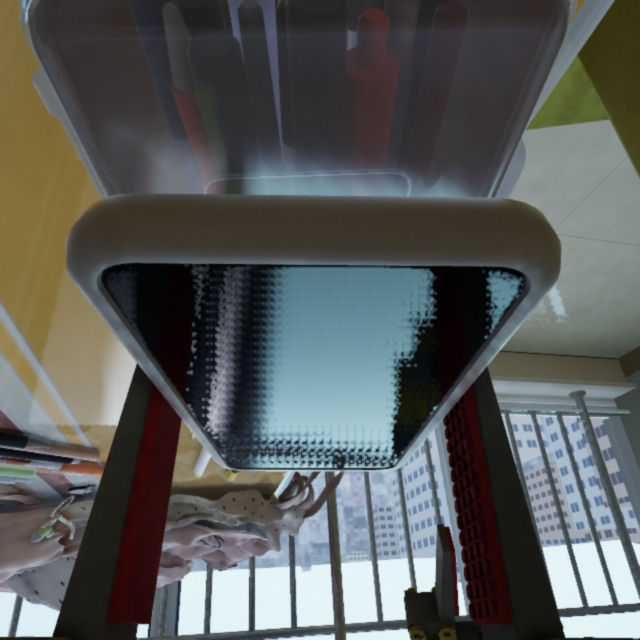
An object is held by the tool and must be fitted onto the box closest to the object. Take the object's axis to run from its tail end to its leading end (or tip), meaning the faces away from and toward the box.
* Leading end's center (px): [312, 379]
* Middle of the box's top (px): [310, 331]
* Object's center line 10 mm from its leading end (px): [312, 415]
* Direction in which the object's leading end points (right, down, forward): [0.00, -0.89, 0.46]
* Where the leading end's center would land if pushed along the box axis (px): [310, 331]
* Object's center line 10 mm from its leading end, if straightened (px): [314, 414]
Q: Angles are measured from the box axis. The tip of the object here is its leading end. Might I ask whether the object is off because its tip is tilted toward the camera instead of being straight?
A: Yes
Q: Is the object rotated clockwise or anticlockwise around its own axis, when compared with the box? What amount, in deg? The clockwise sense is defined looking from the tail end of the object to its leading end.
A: Clockwise, 1 deg
